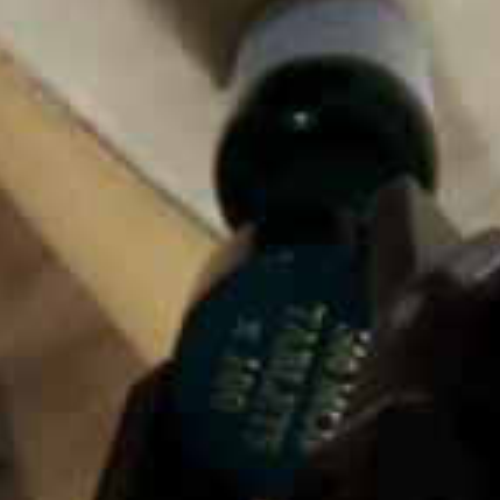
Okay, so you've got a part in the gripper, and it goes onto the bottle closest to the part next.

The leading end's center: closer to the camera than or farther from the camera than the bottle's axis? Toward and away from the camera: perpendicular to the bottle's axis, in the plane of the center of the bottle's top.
closer

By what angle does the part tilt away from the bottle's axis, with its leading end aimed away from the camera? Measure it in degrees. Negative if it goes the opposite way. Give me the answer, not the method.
-1
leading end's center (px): [319, 332]
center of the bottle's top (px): [326, 218]
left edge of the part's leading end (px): [182, 329]
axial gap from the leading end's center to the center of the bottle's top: 59.9 mm
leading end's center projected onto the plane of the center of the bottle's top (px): [325, 178]
